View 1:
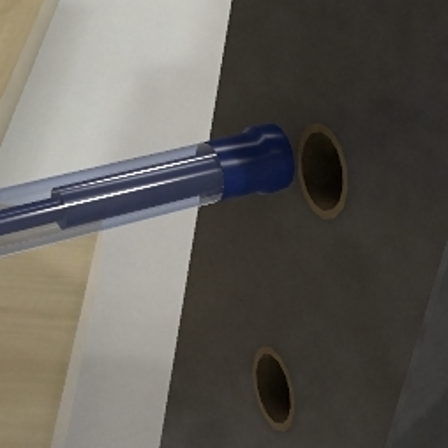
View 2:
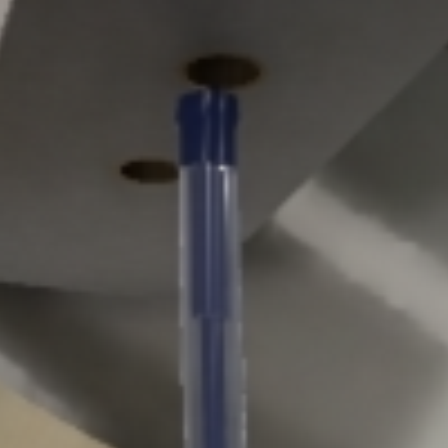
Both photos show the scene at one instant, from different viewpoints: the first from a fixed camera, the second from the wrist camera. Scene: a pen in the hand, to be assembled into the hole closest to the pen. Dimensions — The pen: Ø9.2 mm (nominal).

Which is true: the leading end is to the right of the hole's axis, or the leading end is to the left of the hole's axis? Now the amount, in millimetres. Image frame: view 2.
left, 2.0 mm
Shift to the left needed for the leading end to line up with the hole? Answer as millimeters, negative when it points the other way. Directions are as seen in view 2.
-2.0
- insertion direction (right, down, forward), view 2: [-0.02, -0.84, 0.53]
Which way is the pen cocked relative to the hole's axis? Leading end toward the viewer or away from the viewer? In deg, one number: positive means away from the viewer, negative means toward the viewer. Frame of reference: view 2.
-4
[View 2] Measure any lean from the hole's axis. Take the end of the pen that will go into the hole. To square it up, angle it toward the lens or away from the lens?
Away from the lens
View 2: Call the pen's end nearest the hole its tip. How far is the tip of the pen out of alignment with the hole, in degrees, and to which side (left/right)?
2 degrees, left
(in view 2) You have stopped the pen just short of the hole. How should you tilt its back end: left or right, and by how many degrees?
Left, 2°
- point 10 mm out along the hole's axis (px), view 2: (221, 137)
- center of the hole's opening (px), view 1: (321, 171)
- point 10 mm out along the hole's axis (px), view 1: (255, 181)
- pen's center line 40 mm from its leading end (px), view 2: (213, 394)
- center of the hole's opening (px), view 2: (222, 72)
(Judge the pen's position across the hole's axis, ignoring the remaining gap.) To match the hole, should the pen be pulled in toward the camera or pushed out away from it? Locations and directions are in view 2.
Pushed out
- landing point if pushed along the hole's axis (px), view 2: (207, 64)
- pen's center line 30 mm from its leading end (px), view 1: (58, 208)
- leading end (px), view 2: (207, 102)
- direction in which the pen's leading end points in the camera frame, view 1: [0.83, -0.21, 0.52]
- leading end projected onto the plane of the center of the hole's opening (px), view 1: (314, 150)
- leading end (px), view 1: (277, 155)
